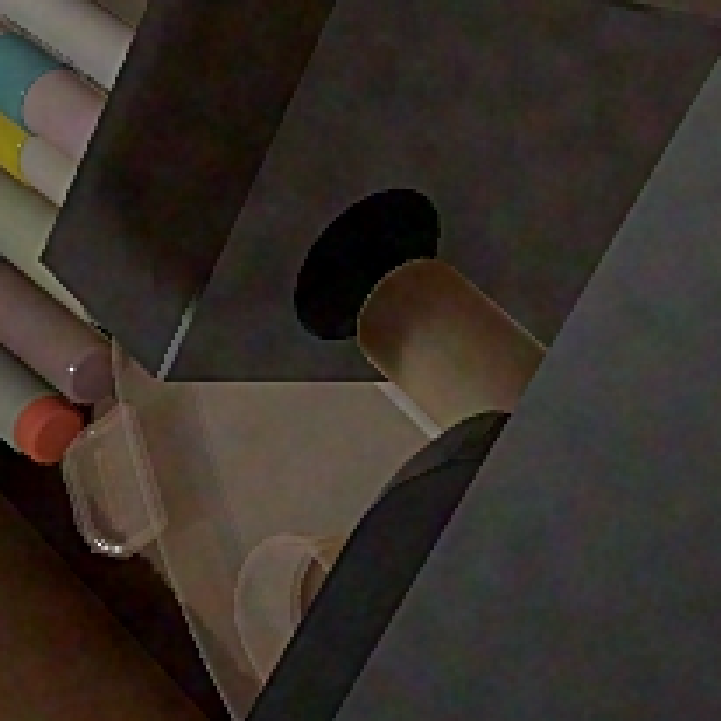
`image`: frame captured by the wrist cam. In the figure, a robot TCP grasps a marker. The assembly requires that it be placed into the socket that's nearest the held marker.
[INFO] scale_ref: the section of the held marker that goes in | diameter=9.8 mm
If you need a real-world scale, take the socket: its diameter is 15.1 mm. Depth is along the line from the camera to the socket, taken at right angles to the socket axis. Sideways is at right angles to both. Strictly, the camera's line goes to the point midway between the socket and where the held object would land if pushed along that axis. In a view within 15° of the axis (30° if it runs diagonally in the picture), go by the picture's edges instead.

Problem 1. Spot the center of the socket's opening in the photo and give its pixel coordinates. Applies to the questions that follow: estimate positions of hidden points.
(368, 265)
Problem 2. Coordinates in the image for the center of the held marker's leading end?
(402, 305)
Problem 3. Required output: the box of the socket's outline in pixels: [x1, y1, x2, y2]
[295, 188, 439, 339]
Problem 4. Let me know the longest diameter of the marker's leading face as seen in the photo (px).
124 px
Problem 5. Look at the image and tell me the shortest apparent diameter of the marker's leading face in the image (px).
76 px
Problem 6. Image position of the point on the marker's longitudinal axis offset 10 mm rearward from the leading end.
(480, 376)
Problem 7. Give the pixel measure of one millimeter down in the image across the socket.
11.9
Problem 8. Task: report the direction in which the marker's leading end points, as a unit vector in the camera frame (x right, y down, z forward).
[-0.63, -0.54, 0.56]
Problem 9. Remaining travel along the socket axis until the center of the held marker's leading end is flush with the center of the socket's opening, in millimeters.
12.5 mm
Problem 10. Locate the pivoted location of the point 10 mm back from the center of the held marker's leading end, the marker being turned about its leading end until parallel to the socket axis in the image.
(481, 377)
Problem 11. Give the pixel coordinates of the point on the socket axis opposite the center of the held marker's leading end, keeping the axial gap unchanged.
(459, 347)
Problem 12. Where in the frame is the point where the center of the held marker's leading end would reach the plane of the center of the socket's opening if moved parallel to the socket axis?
(309, 221)
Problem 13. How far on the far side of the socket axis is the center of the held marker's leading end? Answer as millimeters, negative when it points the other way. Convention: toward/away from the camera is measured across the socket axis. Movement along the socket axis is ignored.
-9.7
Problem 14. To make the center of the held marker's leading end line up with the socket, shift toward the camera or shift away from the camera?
Away
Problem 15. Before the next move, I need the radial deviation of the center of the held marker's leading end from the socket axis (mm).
9.8 mm
